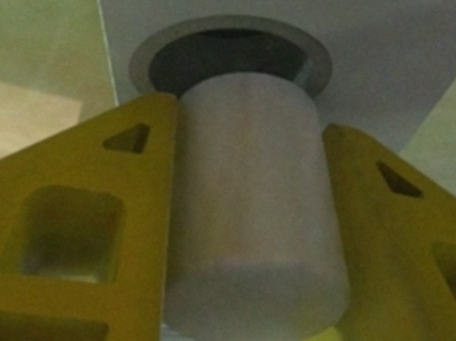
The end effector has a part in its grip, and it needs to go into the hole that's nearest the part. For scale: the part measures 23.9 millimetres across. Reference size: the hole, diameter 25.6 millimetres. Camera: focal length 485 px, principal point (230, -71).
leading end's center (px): (244, 122)
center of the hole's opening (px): (230, 76)
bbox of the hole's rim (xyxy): [148, 27, 312, 114]
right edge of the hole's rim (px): (312, 74)
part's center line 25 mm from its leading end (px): (251, 302)
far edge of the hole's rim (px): (232, 114)
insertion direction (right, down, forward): [-0.01, -0.68, 0.73]
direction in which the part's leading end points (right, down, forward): [-0.01, -0.53, 0.85]
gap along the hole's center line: 3.1 mm
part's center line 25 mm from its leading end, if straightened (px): (250, 314)
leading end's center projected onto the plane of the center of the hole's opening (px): (244, 105)
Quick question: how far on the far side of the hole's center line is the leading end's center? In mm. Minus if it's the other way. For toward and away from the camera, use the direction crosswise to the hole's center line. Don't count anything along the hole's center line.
9.4
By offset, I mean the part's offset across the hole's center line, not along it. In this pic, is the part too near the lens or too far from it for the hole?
Too far
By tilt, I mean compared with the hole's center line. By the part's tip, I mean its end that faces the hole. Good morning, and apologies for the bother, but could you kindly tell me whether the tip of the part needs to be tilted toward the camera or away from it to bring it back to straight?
Toward
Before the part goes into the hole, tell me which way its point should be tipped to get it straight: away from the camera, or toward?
Toward
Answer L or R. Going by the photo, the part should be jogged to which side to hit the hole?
L
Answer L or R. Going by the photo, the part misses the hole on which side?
R
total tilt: 11 deg
